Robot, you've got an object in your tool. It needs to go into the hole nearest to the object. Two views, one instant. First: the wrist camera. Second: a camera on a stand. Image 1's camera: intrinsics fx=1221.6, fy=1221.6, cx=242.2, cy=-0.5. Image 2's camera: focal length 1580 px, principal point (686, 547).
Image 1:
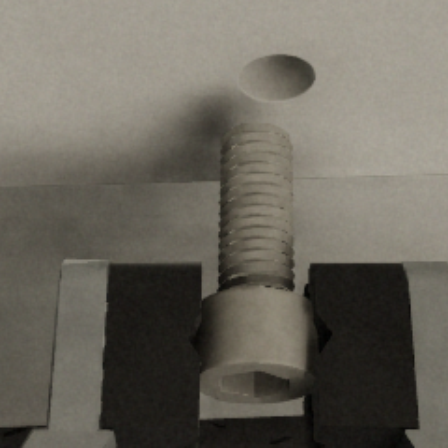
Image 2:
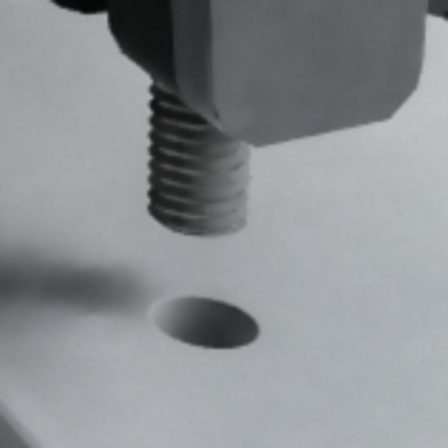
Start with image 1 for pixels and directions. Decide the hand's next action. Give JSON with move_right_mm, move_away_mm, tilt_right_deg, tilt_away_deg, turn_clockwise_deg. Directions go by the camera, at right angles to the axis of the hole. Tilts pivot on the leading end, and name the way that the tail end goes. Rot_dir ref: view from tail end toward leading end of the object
{"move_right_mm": 2.9, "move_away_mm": 0.0, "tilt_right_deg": 4, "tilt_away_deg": -5, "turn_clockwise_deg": 0}
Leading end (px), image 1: (256, 140)
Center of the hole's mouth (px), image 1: (276, 79)
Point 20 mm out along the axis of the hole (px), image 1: (290, 226)
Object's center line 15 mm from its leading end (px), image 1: (256, 262)
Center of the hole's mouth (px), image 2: (205, 320)
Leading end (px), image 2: (197, 217)
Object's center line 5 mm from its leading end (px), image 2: (199, 162)
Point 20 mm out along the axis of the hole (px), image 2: (239, 104)
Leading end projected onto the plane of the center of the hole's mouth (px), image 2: (184, 305)
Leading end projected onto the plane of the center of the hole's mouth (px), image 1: (252, 81)
